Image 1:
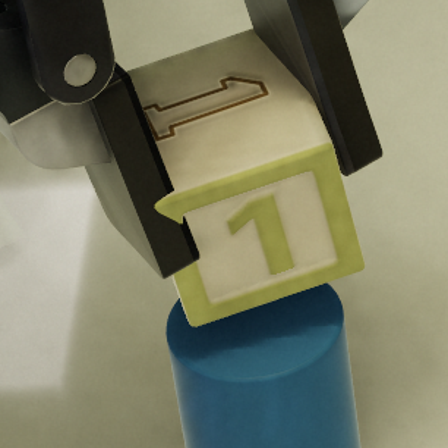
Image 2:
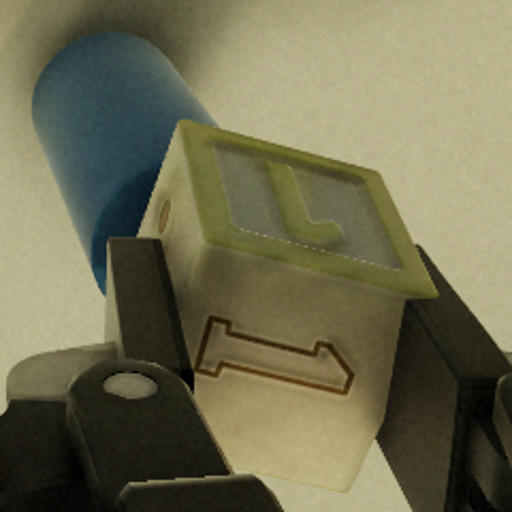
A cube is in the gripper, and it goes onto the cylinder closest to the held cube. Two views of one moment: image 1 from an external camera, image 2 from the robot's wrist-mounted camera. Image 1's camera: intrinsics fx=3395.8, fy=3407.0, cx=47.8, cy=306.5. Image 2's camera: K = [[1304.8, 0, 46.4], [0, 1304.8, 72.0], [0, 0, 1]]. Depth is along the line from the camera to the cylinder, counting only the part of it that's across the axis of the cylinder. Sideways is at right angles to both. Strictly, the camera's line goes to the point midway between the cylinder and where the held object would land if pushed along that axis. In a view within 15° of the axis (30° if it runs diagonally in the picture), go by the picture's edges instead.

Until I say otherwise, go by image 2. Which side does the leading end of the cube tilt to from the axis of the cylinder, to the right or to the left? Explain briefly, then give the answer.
Leading end at (244, 236)
30 mm back along its center line: (283, 369)
If it were straight, that would be at (321, 352)
The difference has a component of 41.4 px to the left
At about 8.52 px/mm, that's 41.4 / 8.52 = 4.9 mm
Its back end leans asin(4.9 / 30) = 9° that way, so its leading end points to the right
So: right

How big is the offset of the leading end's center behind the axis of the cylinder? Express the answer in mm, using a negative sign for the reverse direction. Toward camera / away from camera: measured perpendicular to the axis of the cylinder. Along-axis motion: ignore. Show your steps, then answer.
Image 2: leading end at (244, 236), cylinder at (187, 247)
Image 1: leading end at (253, 236), cylinder at (253, 319)
Let g be the gap along the axis, d the offset away from image 2's camera, and s the offset to the right in image 2
s ≈ 7.7 mm
In image 2 it looks 2.5 mm out along the axis: 0.52 g + 0.85 d - 0.03 s = 2.5
In image 1 it looks 13.0 mm out along the axis: 0.76 g - 0.38 d + 0.53 s = 13.0
Solving: g = 10.2 mm, d = -3.0 mm
So: -3.0

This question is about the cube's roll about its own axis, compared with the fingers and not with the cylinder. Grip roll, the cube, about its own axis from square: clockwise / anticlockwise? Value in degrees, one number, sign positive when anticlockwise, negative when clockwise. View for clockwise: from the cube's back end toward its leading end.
-14

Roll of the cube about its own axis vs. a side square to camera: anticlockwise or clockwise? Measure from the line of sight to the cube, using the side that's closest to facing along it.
clockwise
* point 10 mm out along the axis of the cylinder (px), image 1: (246, 271)
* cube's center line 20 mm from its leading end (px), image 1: (228, 151)
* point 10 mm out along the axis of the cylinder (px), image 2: (206, 280)
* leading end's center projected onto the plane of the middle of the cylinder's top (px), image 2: (223, 204)
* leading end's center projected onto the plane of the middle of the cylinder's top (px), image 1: (260, 285)

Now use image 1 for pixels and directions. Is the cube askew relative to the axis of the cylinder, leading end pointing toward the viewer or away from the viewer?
away

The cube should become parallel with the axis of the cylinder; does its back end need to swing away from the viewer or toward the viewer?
away
